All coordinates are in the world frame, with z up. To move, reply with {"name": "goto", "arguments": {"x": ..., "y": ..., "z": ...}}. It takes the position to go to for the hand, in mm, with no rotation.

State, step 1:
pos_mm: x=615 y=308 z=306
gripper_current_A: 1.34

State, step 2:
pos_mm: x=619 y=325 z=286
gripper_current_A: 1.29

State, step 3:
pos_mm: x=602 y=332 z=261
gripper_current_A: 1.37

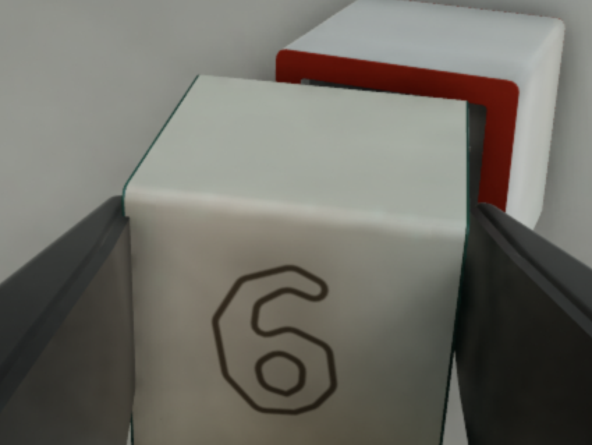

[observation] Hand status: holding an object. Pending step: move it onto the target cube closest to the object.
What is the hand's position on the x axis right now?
602 mm

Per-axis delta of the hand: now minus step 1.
x=-13 y=24 z=-45

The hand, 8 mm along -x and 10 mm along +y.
{"name": "goto", "arguments": {"x": 594, "y": 342, "z": 261}}

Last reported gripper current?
1.37 A

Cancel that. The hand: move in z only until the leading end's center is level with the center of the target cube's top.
{"name": "goto", "arguments": {"x": 602, "y": 332, "z": 253}}
